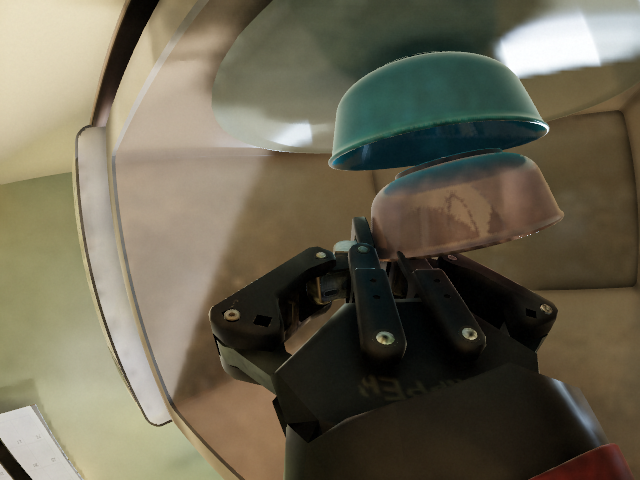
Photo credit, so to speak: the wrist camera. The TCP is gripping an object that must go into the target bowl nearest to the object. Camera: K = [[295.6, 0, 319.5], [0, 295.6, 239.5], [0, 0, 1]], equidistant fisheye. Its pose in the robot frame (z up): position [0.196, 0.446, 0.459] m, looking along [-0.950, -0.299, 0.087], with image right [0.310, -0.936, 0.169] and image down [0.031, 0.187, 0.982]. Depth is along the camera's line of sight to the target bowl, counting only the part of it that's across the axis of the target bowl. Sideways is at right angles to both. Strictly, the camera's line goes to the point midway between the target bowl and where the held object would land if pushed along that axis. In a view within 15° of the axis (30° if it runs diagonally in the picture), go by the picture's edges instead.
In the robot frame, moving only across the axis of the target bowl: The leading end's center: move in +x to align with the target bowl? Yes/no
Yes
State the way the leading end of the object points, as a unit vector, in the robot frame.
[-0.08, 0.05, -1.00]
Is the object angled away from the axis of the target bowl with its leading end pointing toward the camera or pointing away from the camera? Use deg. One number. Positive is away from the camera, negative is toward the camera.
+1.1
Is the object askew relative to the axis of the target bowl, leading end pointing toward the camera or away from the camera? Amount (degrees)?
Away, 1.1°
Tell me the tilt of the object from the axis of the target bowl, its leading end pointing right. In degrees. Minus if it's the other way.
-5.2
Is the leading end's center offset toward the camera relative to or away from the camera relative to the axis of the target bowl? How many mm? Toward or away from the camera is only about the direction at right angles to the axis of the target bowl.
Can't tell exactly from this view: somewhere between 3.0 mm away and 18.0 mm away. I'd look again from closer, or from another side.
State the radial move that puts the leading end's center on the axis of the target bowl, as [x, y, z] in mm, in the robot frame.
[9.3, 13.8, 0.0]
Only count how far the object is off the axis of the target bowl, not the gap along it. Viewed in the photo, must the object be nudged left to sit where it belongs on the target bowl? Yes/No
Yes
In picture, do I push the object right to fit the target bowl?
No
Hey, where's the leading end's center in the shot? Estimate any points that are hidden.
(448, 163)
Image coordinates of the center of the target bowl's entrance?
(439, 149)
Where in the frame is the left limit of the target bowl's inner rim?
(340, 169)
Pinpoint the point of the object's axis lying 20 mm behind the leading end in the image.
(457, 198)
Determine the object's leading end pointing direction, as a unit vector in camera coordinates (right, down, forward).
[-0.24, -0.97, -0.03]
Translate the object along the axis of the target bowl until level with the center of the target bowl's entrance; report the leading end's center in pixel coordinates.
(446, 152)
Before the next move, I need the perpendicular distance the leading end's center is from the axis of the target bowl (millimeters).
16.6 mm
